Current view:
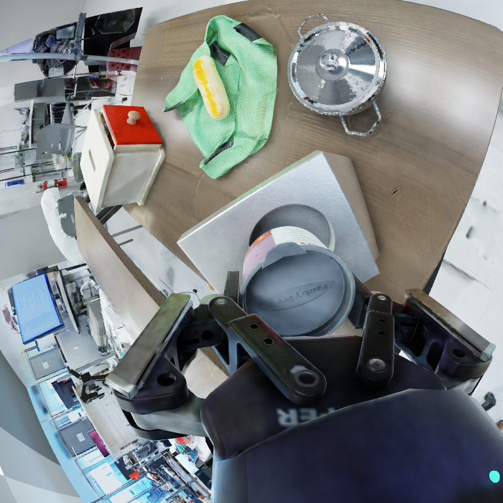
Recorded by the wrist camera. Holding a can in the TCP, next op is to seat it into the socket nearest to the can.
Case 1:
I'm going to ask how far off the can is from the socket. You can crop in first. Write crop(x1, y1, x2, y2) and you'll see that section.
crop(210, 170, 400, 360)
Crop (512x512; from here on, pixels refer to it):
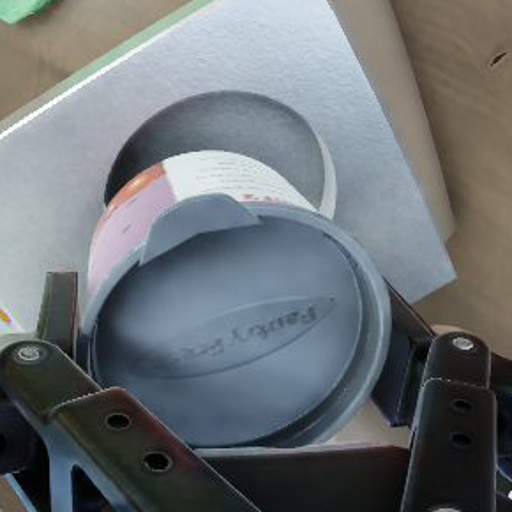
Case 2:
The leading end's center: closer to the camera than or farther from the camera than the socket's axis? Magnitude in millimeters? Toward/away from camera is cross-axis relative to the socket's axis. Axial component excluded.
9.9 mm farther
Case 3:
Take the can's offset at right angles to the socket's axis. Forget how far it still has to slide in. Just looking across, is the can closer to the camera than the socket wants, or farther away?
farther away
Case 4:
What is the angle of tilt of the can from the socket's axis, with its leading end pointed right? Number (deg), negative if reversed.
-3.2
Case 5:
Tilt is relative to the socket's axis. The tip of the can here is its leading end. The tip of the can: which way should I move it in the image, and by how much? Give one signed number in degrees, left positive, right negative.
-3.2°
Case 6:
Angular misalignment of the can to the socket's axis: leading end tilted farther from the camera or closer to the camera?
Farther
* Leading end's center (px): [202, 259]
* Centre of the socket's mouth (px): [222, 206]
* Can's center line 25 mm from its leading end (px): [218, 301]
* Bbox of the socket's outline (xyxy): [103, 90, 336, 306]
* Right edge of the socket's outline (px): [335, 173]
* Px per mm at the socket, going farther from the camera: 3.3
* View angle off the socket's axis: 25.6°
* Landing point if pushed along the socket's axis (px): [199, 246]
